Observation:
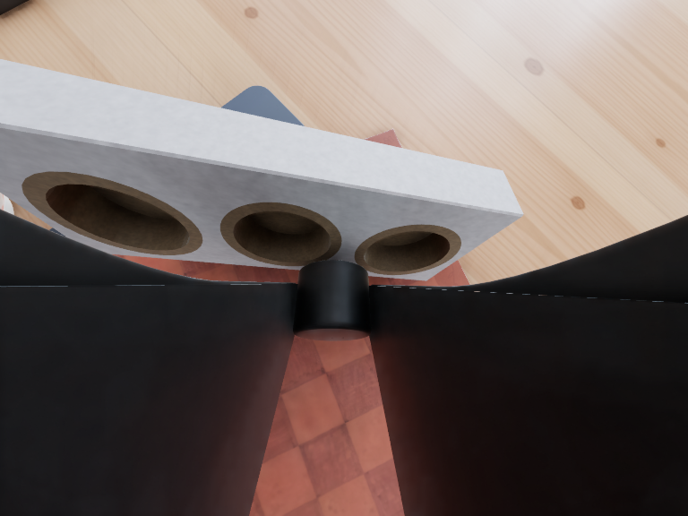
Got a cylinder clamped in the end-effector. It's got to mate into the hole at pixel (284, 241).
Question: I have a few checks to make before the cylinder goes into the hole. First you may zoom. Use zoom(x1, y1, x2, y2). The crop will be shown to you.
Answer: zoom(190, 120, 520, 450)
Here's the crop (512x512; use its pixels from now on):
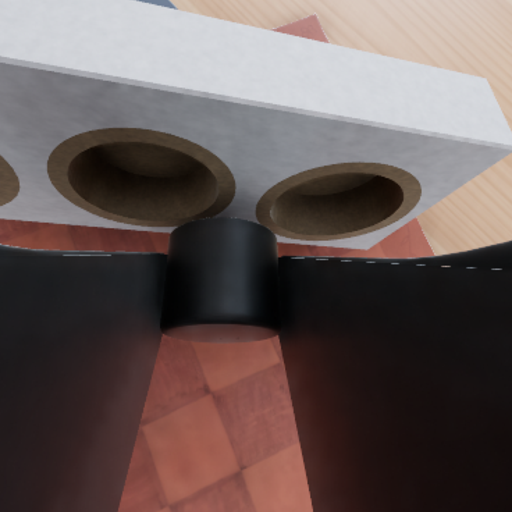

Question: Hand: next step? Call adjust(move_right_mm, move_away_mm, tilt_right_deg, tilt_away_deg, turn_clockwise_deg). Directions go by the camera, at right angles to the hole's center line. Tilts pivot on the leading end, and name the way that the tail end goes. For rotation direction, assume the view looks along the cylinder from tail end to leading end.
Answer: adjust(-19.9, -12.8, 1, 0, 0)

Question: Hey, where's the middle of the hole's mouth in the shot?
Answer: (146, 188)

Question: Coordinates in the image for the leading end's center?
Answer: (223, 241)

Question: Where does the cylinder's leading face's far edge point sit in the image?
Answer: (217, 260)

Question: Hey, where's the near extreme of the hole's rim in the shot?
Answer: (139, 142)

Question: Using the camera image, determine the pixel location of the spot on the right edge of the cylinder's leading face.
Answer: (275, 244)

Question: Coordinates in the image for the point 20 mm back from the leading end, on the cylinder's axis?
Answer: (221, 317)

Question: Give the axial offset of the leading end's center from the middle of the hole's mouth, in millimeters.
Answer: 7.2 mm

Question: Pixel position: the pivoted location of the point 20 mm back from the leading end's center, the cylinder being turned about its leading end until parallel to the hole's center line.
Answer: (222, 317)

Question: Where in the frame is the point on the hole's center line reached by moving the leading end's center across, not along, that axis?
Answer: (143, 215)

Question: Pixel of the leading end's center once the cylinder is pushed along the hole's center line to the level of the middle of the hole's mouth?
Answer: (223, 217)
